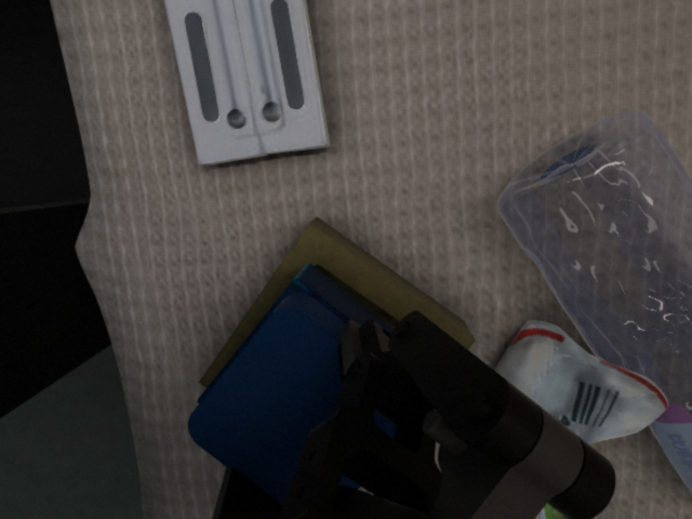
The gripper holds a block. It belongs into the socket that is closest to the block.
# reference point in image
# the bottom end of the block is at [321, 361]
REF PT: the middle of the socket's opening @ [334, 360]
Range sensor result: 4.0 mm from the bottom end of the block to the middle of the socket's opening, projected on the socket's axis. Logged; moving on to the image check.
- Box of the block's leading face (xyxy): [222, 261, 422, 454]
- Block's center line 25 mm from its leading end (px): [313, 382]
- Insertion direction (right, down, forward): [0.06, -0.18, 0.98]
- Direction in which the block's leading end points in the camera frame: [0.07, -0.15, 0.99]
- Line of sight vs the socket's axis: 22 degrees
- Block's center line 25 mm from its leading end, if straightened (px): [314, 384]
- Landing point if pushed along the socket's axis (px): [321, 357]

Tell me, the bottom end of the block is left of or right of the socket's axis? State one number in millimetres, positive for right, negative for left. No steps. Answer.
-5.9

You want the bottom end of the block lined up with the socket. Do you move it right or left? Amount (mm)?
5.9 mm right

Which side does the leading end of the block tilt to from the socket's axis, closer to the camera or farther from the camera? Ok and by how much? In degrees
1 degree farther

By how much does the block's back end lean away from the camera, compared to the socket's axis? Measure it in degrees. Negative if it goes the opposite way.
-1

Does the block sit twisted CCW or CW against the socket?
It sits twisted 3° CW.

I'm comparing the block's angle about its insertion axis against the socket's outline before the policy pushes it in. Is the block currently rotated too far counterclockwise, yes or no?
No.

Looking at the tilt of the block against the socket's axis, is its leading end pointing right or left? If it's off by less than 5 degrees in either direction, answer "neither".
neither
